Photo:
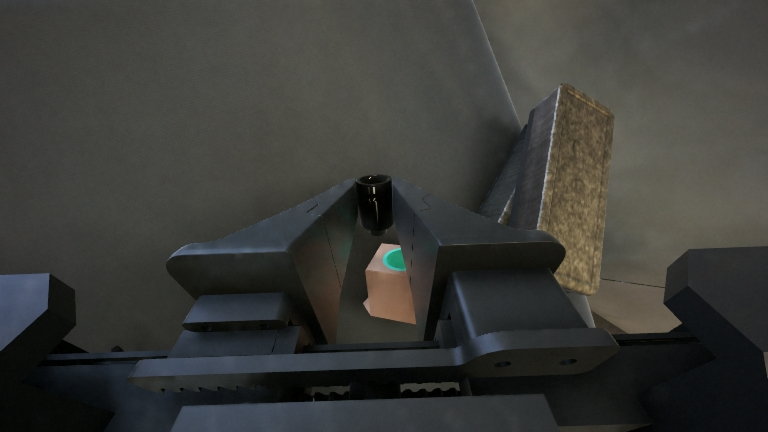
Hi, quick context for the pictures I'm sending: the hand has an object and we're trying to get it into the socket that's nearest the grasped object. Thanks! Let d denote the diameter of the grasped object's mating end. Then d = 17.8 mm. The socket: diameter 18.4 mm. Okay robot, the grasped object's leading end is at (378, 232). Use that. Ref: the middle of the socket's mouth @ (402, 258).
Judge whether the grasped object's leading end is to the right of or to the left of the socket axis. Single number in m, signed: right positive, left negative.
-0.0124
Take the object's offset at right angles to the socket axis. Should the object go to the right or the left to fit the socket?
It should go to the right.
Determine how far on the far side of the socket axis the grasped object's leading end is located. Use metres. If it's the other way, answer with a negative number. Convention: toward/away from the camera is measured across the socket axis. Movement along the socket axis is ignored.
0.0014
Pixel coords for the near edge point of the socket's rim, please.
(404, 268)
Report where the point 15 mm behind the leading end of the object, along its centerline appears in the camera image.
(376, 206)
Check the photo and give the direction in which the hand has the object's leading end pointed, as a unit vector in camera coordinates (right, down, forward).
[0.06, 0.90, 0.42]
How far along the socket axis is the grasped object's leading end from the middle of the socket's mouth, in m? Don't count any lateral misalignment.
0.0168 m
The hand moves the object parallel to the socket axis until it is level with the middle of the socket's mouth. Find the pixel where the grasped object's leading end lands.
(380, 258)
